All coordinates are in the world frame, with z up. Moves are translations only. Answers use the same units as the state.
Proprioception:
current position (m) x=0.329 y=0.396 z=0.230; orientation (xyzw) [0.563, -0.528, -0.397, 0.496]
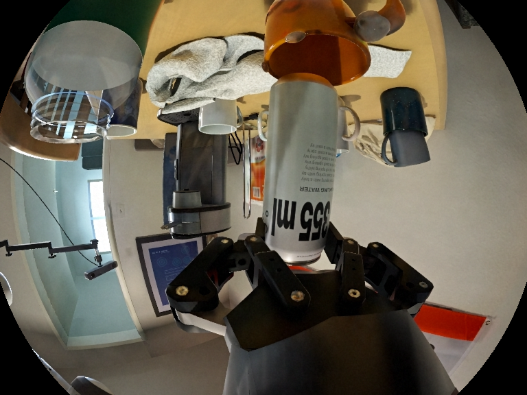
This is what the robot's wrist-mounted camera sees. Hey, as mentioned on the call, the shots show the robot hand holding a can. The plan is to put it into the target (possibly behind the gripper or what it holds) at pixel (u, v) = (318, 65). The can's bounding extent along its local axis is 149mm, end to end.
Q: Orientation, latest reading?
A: [0.563, -0.528, -0.397, 0.496]
